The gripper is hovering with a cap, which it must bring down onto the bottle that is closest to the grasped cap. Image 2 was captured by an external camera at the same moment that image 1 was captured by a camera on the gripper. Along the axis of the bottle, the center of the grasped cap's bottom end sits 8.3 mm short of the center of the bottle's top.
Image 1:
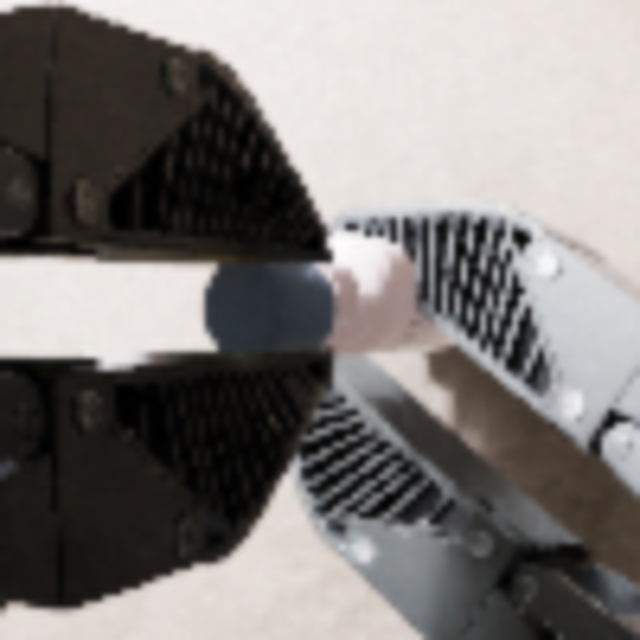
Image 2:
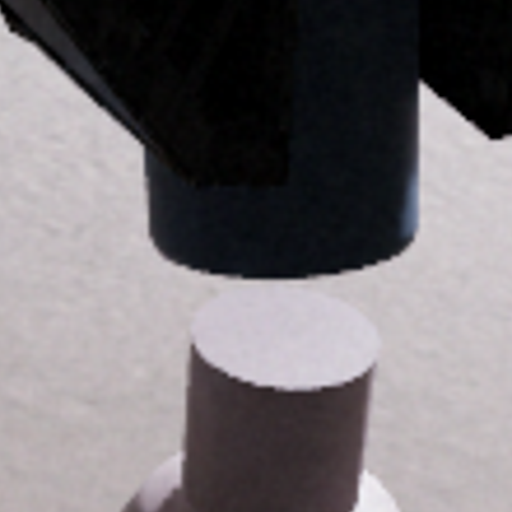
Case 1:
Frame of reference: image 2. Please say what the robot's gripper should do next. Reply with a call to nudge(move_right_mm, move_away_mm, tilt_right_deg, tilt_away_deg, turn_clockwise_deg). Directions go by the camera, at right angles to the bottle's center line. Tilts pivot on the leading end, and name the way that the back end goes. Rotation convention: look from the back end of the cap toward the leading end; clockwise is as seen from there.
nudge(0.5, 3.9, 7, -12, 0)
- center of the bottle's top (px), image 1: (303, 293)
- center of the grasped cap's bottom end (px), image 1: (300, 308)
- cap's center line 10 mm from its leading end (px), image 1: (259, 308)
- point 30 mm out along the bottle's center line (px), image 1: (218, 290)
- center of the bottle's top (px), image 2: (285, 335)
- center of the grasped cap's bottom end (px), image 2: (284, 244)
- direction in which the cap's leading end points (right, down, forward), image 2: [0.03, 0.86, 0.50]
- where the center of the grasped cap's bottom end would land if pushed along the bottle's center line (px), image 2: (273, 369)
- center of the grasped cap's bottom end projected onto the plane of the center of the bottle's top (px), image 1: (321, 308)
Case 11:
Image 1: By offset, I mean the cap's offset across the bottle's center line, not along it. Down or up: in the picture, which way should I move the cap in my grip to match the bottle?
up
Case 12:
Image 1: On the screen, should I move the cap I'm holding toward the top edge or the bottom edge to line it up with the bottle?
top
